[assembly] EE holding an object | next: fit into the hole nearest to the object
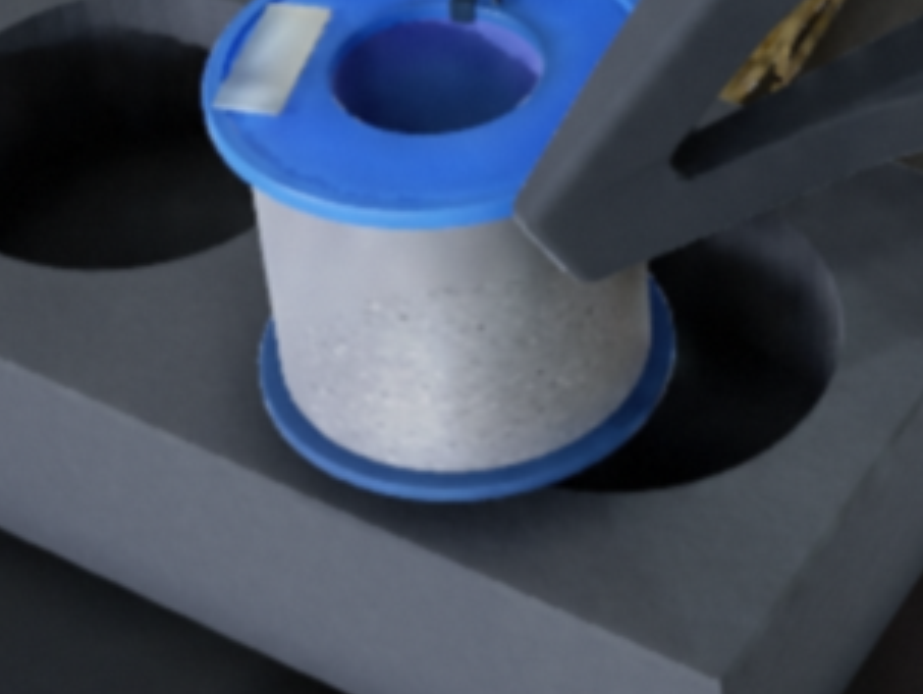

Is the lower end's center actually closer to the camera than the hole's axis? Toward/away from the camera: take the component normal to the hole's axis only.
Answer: yes
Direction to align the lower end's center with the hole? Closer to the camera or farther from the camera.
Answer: farther
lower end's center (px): (467, 356)
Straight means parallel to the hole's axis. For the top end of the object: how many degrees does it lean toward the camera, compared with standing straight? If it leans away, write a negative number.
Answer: -4°
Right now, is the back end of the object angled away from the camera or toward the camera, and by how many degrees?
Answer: Away from the camera, 4 degrees
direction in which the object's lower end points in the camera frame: [0.06, 0.76, 0.65]
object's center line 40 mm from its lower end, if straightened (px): (444, 92)
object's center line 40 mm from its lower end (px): (436, 76)
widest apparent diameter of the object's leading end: 414 px
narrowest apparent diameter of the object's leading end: 277 px
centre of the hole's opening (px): (618, 323)
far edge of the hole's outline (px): (604, 170)
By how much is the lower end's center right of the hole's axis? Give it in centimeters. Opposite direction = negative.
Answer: -1.8
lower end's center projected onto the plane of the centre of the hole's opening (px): (469, 374)
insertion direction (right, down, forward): [0.03, 0.71, 0.70]
